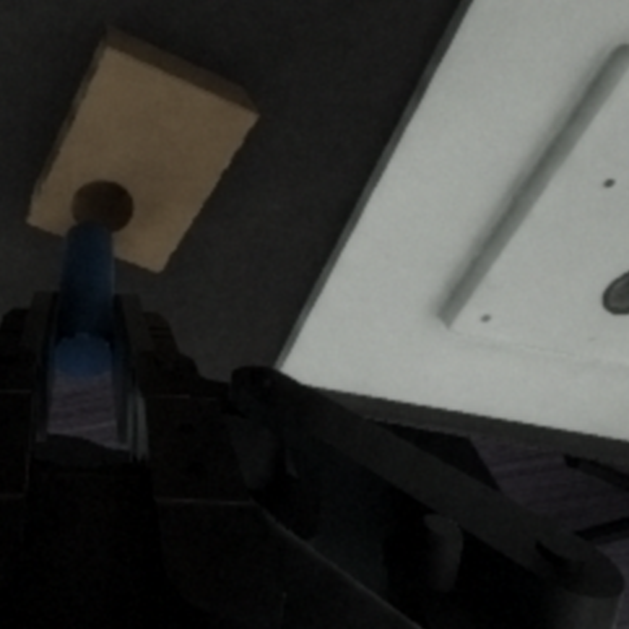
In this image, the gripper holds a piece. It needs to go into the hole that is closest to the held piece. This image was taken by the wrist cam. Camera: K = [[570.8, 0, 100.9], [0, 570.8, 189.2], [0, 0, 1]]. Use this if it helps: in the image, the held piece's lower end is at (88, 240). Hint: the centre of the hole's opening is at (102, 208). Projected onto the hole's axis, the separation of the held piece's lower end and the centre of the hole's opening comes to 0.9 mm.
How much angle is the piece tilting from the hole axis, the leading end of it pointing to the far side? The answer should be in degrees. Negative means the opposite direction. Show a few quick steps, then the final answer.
If it were straight, the piece would be seen about 35° from end-on
It's seen about 36° from end-on
Its rear end leans 36 - 35 = 1° to the far side, so its leading end points to the near side
So: -1

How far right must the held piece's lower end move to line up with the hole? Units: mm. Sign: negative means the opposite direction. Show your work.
Leading end at (88, 240), hole at (102, 208)
Gap along the axis ≈ 0.9 mm
Pushed straight in, it lands at (89, 239)
Its miss has a component of 11.6 px left
Scale that way ≈ 3.09 px/mm
Offset = 11.6 / 3.09 = 3.8 mm
So: 3.8

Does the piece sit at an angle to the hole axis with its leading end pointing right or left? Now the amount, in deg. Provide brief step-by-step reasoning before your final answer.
Leading end at (88, 240)
30 mm back along its center line: (85, 303)
If it were straight, that would be at (84, 301)
The difference has a component of 1.0 px right
At about 3.54 px/mm, that's 1.0 / 3.54 = 0.3 mm
Its rear end leans asin(0.3 / 30) = 1° that way, so its leading end points left
So: 1° left

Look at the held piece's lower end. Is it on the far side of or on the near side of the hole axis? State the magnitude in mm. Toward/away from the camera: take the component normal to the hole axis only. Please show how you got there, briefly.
Leading end at (88, 240), hole at (102, 208)
Gap along the axis ≈ 0.9 mm
Pushed straight in, it lands at (89, 239)
Its miss has a component of 31.9 px to the far side
Scale that way ≈ 2.6 px/mm
Offset = 31.9 / 2.6 = 12.3 mm
So: 12.3 mm to the far side
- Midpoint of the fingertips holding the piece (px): (84, 336)
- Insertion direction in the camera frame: [0.02, -0.49, 0.87]
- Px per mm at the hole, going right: 3.1
